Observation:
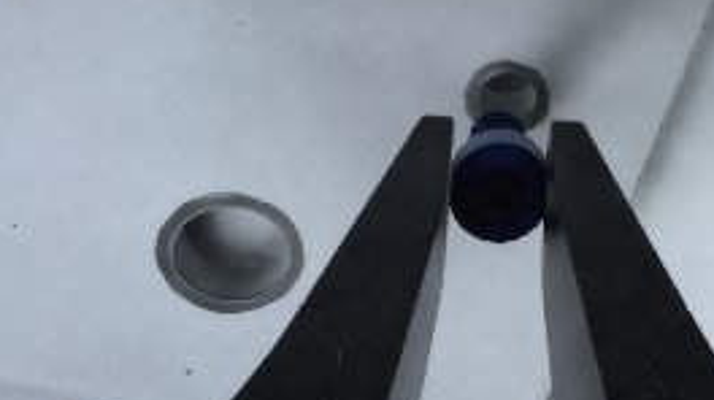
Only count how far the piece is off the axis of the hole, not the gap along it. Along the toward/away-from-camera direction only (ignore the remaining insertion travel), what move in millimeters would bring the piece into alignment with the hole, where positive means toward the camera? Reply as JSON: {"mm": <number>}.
{"mm": 4.3}
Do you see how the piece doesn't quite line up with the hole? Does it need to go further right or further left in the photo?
It needs to go further right.
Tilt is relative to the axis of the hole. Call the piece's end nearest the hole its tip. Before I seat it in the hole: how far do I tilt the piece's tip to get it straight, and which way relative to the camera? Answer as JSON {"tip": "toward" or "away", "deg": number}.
{"tip": "toward", "deg": 18}
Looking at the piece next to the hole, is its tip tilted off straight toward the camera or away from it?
Its tip is tilted off away from the camera.
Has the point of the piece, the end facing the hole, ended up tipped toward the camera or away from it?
Away from it
